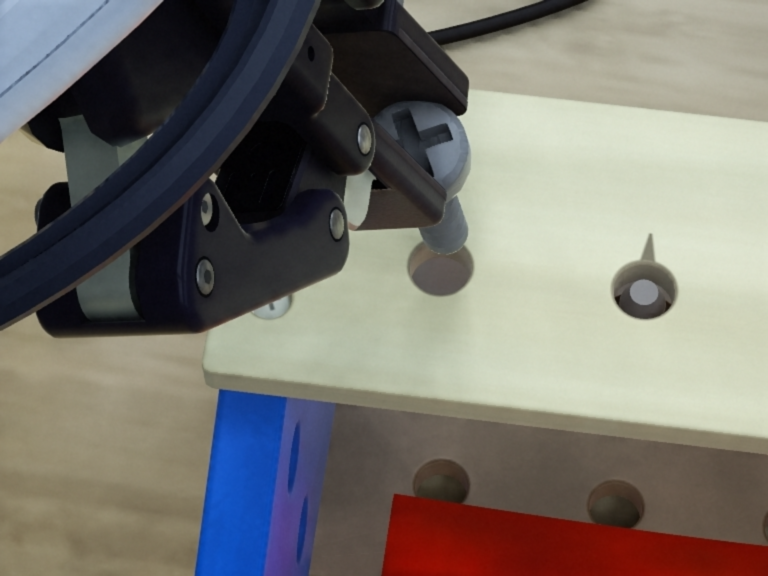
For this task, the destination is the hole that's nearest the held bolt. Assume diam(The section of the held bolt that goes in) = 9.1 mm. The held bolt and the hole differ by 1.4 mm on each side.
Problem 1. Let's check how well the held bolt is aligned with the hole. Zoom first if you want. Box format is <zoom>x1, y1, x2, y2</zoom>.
<zoom>380, 210, 510, 340</zoom>
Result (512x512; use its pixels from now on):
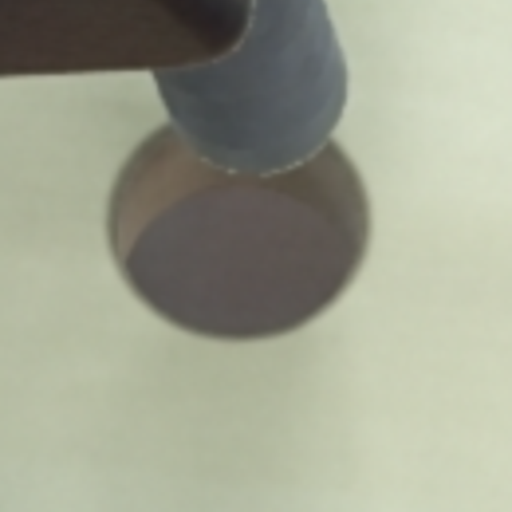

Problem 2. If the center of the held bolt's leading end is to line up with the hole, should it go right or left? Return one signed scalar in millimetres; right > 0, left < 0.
-1.5

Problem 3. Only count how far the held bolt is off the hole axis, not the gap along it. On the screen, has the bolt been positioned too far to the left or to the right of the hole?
It has been positioned too far to the right.

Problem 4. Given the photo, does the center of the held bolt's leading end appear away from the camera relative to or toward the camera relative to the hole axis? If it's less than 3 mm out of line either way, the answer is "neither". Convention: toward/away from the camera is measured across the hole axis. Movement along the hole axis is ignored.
neither

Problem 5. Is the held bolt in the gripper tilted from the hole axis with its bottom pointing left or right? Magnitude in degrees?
7 degrees right

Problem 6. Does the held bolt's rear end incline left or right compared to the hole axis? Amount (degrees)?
7 degrees left

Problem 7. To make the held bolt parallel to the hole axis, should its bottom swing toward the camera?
Yes
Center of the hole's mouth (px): (238, 220)
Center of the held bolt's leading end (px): (269, 119)
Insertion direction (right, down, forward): [0.02, 0.44, 0.90]
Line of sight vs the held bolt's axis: 21 degrees
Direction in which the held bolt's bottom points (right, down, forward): [0.15, 0.33, 0.93]
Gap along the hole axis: 6.6 mm
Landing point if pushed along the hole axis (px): (268, 178)
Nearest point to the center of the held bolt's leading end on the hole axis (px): (238, 162)
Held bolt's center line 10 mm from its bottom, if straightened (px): (269, 27)
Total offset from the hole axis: 2.8 mm
